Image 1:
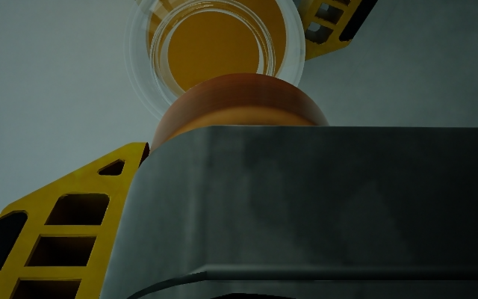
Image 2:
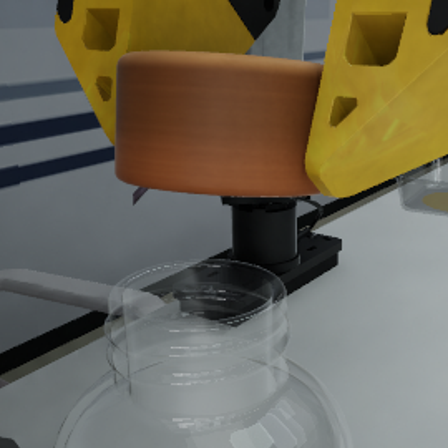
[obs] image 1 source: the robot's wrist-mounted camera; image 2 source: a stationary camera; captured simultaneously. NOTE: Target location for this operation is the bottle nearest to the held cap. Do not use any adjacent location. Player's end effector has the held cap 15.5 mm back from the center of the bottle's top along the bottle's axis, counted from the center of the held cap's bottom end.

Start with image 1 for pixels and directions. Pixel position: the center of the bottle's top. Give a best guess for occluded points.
(211, 65)

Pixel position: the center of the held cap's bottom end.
(243, 158)

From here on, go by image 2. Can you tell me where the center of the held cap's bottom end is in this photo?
(226, 183)

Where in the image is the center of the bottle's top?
(198, 288)

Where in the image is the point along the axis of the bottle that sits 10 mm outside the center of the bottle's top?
(196, 241)

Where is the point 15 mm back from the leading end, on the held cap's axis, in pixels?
(229, 117)

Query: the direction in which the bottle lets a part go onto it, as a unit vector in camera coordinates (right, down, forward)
[0.00, 0.95, 0.32]

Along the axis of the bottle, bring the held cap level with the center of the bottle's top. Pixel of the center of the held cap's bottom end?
(228, 247)

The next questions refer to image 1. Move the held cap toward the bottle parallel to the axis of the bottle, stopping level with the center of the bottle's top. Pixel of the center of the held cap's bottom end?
(241, 143)

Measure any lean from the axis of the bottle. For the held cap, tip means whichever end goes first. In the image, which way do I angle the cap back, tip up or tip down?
Tip down

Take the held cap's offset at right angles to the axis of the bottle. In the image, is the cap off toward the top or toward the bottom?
Bottom

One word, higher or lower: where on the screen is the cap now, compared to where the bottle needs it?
lower

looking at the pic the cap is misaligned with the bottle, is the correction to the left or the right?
to the left

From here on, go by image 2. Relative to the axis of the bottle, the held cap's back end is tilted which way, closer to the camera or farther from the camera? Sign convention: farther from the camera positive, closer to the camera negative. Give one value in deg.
8

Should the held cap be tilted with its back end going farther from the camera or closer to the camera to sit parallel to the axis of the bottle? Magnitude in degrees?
8 deg closer

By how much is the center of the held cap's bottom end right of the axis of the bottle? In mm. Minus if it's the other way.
7

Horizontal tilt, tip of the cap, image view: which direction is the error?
Left

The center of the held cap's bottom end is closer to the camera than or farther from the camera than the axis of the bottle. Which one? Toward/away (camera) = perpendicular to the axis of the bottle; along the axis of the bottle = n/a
Farther

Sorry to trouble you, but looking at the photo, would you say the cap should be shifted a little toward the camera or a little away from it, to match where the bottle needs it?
toward
